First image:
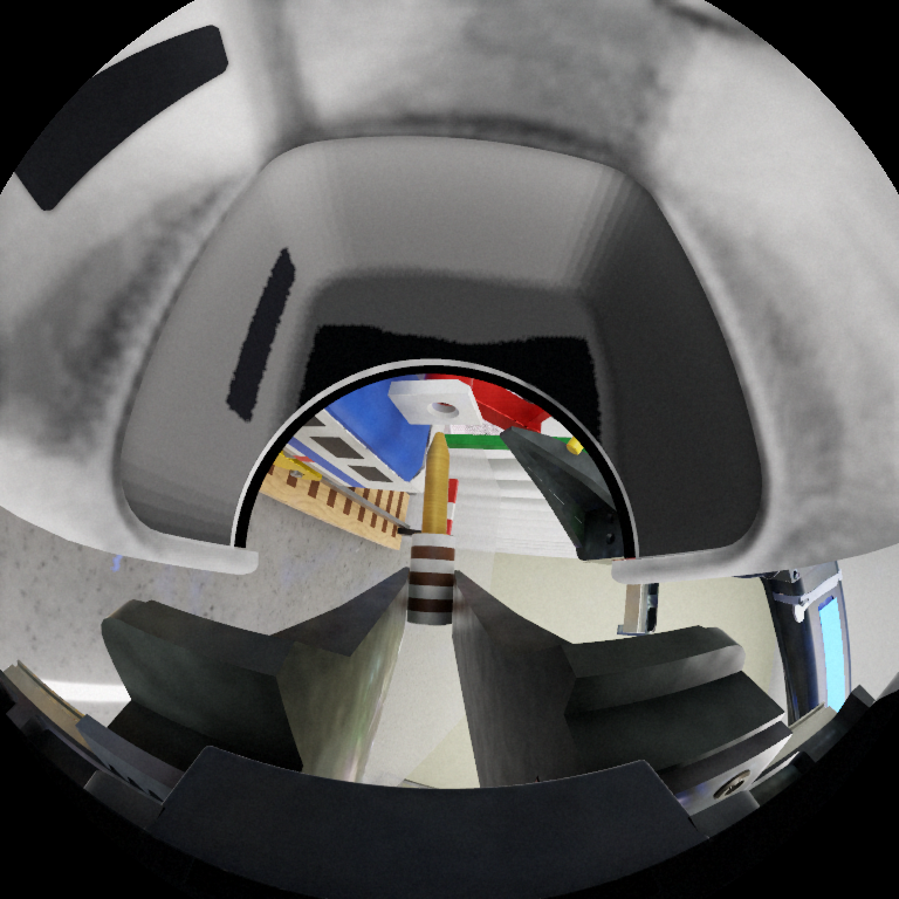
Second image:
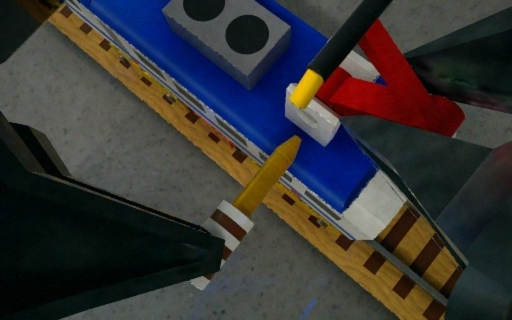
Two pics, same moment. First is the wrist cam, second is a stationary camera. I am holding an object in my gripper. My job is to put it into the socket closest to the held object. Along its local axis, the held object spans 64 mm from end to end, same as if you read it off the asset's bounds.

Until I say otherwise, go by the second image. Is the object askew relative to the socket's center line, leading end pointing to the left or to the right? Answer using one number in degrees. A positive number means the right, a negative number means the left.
-1

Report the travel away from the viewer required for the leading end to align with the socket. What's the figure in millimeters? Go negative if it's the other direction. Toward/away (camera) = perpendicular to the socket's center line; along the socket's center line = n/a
-0.2

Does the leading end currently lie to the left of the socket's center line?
no

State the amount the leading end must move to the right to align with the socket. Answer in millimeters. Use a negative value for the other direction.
-2.1

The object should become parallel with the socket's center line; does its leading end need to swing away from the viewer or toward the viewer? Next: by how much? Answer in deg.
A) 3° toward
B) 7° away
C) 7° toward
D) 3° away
C
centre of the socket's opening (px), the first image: (443, 410)
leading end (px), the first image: (439, 433)
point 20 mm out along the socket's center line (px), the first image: (432, 462)
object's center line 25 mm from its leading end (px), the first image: (435, 504)
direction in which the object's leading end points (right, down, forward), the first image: [0.04, -0.93, 0.37]
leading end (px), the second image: (298, 138)
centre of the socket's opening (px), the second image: (307, 118)
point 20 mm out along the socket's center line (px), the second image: (274, 157)
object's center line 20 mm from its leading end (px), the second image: (265, 178)
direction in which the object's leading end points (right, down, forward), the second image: [0.62, -0.75, 0.23]
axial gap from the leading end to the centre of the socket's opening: 8.3 mm
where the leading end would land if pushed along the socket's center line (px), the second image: (312, 121)
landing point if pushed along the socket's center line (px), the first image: (443, 413)
